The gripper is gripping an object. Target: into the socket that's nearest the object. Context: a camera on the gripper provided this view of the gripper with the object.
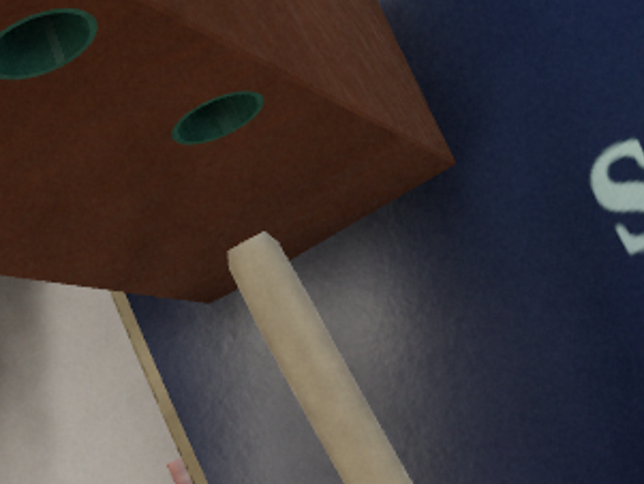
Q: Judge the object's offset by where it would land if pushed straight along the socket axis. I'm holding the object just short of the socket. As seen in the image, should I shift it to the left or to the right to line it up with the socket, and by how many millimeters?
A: To the right, 2 mm
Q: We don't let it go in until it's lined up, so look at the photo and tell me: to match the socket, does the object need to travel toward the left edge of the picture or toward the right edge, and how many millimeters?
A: Toward the right edge, 2 mm
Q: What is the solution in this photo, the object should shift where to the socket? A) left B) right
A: B
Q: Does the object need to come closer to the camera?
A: No.
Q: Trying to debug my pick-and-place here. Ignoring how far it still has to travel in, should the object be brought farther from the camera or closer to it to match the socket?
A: Farther
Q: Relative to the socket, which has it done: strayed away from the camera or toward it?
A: toward
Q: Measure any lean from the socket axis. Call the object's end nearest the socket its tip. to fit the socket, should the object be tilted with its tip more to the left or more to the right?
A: right
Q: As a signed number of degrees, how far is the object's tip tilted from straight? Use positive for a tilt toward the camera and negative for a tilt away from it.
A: +17.0°
